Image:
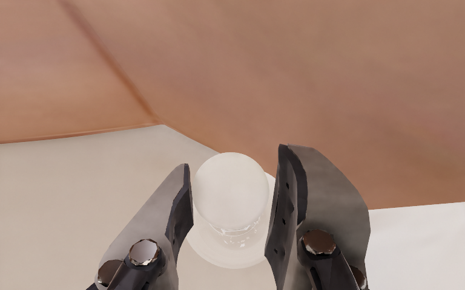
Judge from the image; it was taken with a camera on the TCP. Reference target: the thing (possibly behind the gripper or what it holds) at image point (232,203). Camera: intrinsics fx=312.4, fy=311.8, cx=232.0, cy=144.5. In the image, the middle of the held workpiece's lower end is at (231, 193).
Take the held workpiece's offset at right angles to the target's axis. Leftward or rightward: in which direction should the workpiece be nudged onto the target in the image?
Rightward

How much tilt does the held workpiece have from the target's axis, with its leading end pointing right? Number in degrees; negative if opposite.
0

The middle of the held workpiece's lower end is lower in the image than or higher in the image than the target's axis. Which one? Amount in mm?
higher, 4.4 mm

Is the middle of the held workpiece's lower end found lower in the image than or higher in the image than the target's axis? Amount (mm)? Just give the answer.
higher, 4.4 mm

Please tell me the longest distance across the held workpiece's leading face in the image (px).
72 px

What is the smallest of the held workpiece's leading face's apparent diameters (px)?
71 px

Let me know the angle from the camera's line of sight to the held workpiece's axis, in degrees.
5°

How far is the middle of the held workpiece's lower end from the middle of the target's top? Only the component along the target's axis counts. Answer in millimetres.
Unclear from nearly end-on: roughly 0 to 15 mm. A look from the side would help.

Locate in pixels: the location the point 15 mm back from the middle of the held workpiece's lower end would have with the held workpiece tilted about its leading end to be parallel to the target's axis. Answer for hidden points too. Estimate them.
(230, 189)

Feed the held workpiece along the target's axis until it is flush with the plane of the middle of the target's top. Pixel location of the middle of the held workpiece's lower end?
(231, 193)
